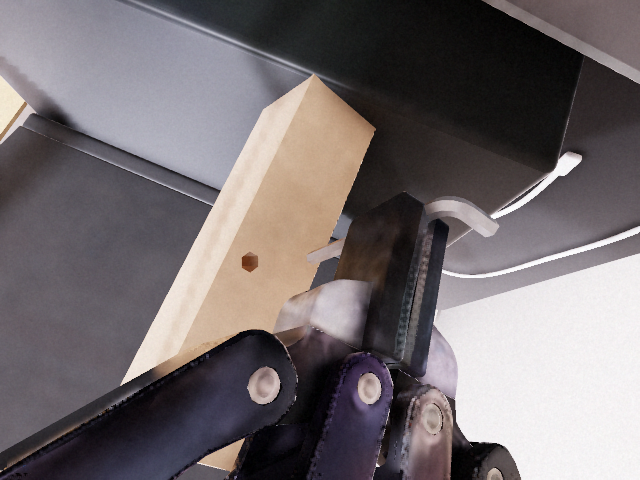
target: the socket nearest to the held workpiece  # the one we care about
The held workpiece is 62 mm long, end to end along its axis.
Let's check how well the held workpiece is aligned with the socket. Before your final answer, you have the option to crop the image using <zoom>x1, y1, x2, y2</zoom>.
<zoom>210, 170, 360, 320</zoom>
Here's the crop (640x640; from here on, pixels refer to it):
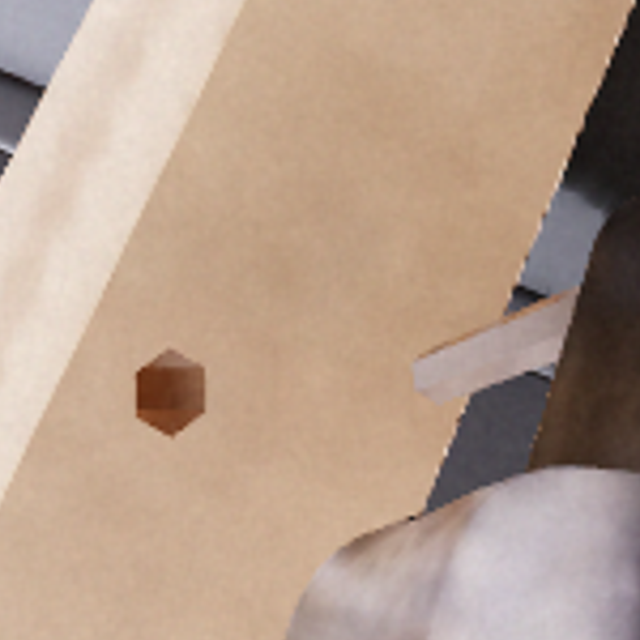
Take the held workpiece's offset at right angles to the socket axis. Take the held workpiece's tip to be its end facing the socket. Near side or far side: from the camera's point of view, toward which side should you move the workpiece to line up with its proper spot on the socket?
Near side
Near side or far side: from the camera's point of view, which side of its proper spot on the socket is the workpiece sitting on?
Far side
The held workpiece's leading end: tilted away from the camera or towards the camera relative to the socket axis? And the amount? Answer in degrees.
Away, 1 degree
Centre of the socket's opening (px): x=170, y=392
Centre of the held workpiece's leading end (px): x=434, y=376
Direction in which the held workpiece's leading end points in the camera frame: [-0.52, 0.23, 0.82]
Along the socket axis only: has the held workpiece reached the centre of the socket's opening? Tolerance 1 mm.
No
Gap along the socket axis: 30 mm
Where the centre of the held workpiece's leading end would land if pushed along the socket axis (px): x=261, y=377
